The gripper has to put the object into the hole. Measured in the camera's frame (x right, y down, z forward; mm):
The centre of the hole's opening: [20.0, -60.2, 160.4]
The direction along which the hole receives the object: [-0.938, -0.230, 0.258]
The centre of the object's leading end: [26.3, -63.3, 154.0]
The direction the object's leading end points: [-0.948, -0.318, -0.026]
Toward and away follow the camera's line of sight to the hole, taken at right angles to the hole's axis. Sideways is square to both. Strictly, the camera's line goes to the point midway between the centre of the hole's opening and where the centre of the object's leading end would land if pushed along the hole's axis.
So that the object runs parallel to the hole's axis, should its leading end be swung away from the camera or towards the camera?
Away

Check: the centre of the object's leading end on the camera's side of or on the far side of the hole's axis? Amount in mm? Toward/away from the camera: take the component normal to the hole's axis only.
Camera's side, 2.6 mm

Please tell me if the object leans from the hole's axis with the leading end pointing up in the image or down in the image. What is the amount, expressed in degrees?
Up, 11°

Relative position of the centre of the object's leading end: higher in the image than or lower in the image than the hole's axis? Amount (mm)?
Higher, 6.0 mm
